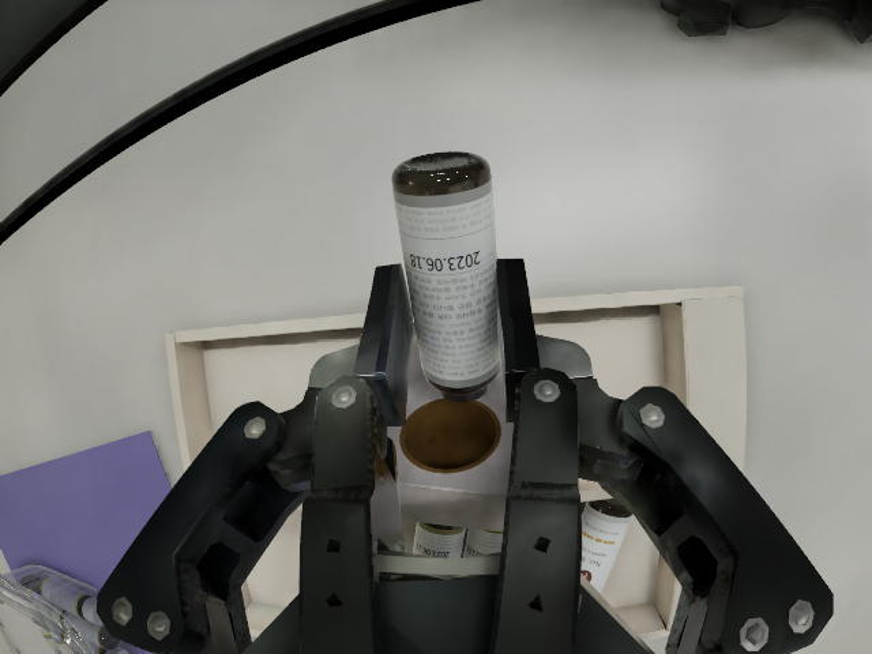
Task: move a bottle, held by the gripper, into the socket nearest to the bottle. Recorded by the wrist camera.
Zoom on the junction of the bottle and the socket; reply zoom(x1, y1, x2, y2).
zoom(260, 120, 690, 550)
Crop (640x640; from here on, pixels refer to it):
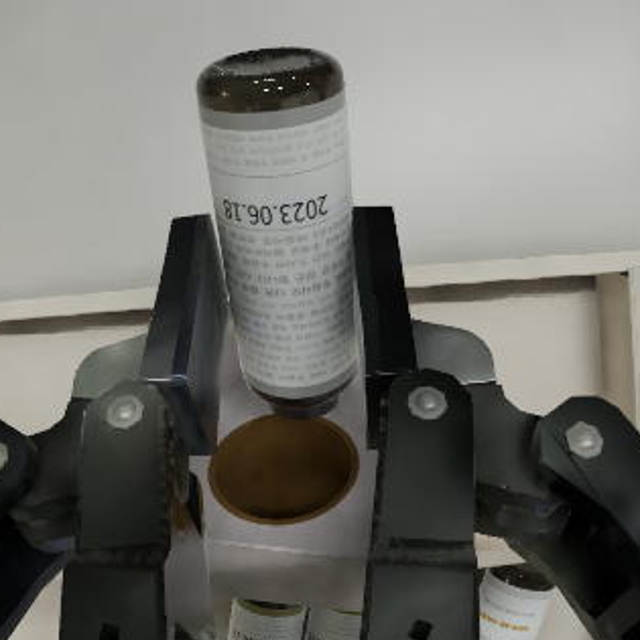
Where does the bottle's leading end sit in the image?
[303, 393]
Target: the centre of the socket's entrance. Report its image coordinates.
[282, 464]
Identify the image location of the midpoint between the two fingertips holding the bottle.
[290, 249]
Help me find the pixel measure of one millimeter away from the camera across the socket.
3.5
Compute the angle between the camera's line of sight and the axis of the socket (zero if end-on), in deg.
42
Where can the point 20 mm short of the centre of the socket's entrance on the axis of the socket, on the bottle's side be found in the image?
[271, 395]
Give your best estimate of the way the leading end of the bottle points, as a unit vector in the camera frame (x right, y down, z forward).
[0.11, 0.82, 0.57]
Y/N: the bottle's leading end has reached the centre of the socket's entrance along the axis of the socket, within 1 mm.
no
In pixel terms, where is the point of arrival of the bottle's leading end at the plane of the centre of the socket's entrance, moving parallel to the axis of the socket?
[308, 433]
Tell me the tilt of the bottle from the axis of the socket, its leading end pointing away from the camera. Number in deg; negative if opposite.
0
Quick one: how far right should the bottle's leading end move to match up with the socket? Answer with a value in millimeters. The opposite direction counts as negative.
-6.4
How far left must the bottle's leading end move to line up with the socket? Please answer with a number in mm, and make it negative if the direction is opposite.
6.4
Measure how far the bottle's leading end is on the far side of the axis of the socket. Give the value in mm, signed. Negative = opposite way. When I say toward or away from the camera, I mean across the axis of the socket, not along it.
8.2
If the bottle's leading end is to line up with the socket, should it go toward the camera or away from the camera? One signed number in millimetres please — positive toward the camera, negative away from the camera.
8.2
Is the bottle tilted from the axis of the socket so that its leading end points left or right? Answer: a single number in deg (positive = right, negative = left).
-1
